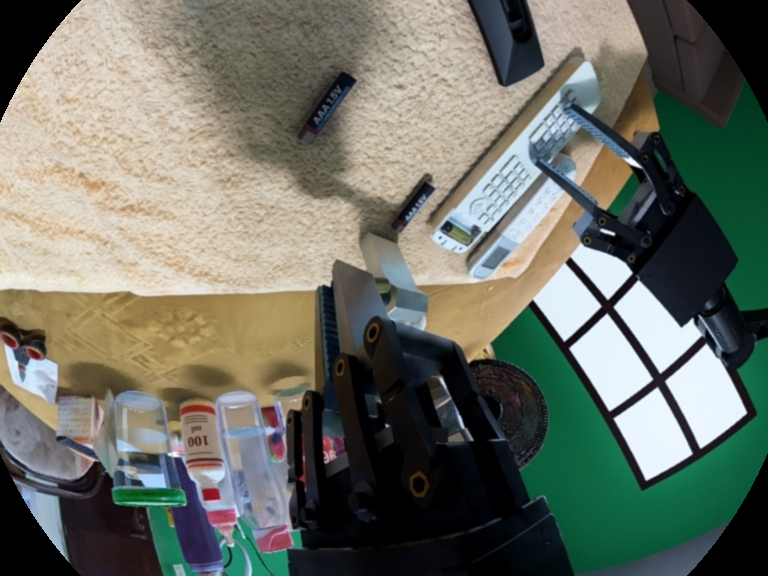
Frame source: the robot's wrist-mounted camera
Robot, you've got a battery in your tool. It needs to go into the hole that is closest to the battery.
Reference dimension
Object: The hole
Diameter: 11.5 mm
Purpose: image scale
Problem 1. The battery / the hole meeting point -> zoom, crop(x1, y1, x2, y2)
crop(330, 220, 430, 320)
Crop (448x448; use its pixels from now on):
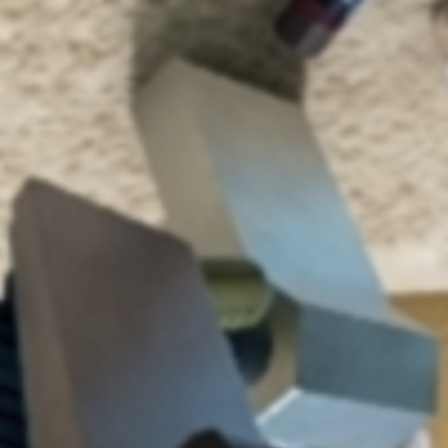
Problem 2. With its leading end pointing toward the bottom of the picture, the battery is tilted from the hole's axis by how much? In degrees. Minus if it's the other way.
-10
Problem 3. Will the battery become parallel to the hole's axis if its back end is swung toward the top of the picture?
yes
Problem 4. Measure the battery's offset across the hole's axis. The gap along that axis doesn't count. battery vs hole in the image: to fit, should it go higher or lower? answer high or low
low
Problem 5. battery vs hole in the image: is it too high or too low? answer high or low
high
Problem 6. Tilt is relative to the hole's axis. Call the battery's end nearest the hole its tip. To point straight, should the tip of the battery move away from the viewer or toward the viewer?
toward
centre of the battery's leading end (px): (243, 291)
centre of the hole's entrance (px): (245, 351)
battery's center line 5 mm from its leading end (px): (222, 292)
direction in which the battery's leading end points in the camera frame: [0.61, -0.03, 0.79]
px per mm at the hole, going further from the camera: 4.7
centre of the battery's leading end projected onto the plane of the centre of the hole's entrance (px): (256, 294)
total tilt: 15°
